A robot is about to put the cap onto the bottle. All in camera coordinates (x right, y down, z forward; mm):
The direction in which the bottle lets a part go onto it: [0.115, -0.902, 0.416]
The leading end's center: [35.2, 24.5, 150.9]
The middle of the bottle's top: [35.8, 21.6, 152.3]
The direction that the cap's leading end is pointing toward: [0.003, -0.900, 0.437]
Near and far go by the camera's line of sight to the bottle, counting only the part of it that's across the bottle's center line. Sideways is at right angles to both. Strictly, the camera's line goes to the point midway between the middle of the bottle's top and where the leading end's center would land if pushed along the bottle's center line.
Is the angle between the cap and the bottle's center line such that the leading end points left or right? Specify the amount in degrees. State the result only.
left, 7°

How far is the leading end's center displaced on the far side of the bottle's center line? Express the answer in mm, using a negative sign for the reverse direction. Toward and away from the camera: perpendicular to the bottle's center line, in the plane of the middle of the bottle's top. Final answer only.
0

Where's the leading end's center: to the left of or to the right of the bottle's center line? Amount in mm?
0 mm
